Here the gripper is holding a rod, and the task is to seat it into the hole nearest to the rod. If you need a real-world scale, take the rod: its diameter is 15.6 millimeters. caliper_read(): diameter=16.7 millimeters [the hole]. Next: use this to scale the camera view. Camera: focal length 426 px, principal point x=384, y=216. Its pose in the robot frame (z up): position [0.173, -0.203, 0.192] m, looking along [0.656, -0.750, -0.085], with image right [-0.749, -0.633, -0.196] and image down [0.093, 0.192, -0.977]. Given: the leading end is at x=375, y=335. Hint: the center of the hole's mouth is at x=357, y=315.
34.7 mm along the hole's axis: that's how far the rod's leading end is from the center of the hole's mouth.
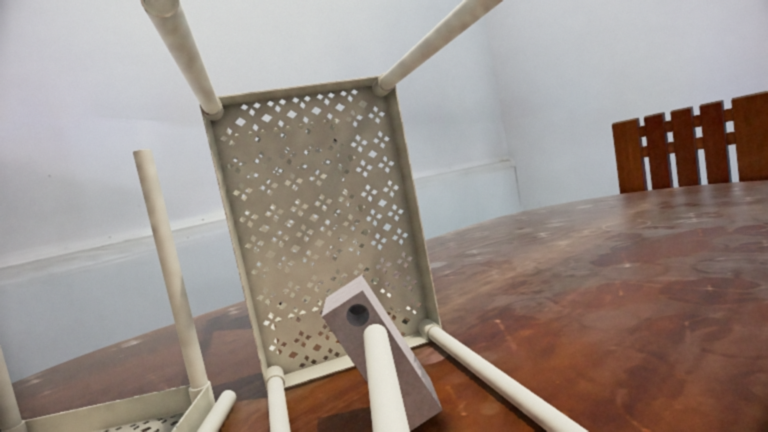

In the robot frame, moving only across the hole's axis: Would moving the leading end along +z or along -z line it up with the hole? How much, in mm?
+z, 4.8 mm
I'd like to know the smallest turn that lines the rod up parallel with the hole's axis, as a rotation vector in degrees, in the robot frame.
[4, 4, 0]
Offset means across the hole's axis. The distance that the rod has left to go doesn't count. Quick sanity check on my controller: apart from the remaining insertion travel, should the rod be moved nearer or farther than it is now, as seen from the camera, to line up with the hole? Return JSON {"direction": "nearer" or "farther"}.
{"direction": "nearer"}
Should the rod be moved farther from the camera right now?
No
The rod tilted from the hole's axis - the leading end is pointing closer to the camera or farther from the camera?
Closer
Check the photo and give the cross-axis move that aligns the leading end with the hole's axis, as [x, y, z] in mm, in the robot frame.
[7.5, 7.2, 4.8]
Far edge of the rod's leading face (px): x=376, y=346
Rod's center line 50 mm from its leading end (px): x=382, y=375
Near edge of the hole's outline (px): x=357, y=304
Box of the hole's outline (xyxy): [346, 304, 369, 326]
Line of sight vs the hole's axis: 17.3°
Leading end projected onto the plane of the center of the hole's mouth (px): x=373, y=318
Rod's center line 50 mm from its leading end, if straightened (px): x=379, y=368
